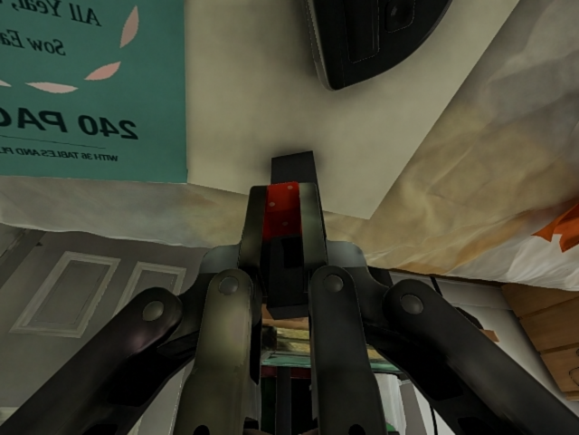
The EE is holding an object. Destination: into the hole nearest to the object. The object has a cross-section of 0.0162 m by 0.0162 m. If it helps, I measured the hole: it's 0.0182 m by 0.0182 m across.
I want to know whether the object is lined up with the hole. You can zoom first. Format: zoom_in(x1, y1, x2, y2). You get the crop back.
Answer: zoom_in(240, 190, 360, 310)
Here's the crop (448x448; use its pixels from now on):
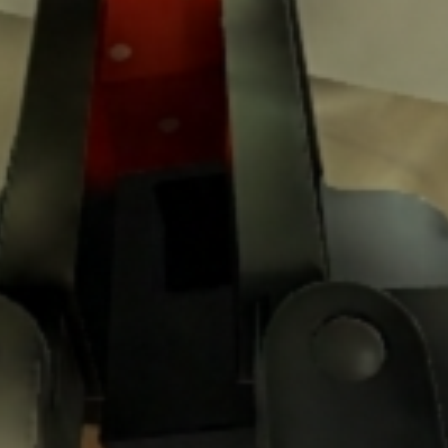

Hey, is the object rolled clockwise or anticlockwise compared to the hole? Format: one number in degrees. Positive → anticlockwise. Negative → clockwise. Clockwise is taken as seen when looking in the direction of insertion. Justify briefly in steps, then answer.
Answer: Across its leading end, its midline runs from (97, 127) to (228, 109)
Matched to the hole, that would run from (96, 121) to (229, 115)
So it's rolled about 7° anticlockwise
=> +7

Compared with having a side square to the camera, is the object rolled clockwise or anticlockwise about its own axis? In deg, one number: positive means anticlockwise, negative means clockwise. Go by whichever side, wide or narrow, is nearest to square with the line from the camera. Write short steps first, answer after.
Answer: Across its leading end, its midline runs from (97, 127) to (228, 109)
Square to the camera, that would run from (96, 124) to (229, 112)
So it's rolled about 4° anticlockwise
=> +4

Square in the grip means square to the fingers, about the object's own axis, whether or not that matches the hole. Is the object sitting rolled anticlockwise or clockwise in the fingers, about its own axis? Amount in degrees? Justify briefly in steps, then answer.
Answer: Across its leading end, its midline runs from (97, 127) to (228, 109)
Square in the fingers, that would run from (96, 120) to (229, 116)
So it's rolled about 8° anticlockwise
=> Anticlockwise, 8 deg

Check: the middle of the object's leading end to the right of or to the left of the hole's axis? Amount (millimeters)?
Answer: Left, 2.3 mm

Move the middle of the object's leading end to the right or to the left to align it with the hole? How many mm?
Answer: Right, 2.3 mm

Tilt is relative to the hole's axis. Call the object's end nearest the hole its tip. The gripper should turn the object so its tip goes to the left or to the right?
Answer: So the tip goes to the right.

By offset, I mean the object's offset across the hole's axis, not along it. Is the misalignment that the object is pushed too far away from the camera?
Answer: Yes

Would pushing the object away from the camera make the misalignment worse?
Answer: Yes
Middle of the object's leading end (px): (163, 118)
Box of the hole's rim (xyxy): [150, 165, 288, 295]
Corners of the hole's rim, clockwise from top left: (150, 182), (275, 165), (288, 278), (150, 295)
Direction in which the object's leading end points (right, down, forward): [0.04, 0.67, 0.74]
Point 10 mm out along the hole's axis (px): (202, 184)
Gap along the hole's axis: 22.1 mm
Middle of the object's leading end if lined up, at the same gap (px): (185, 124)
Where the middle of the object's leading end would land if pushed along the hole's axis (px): (195, 221)
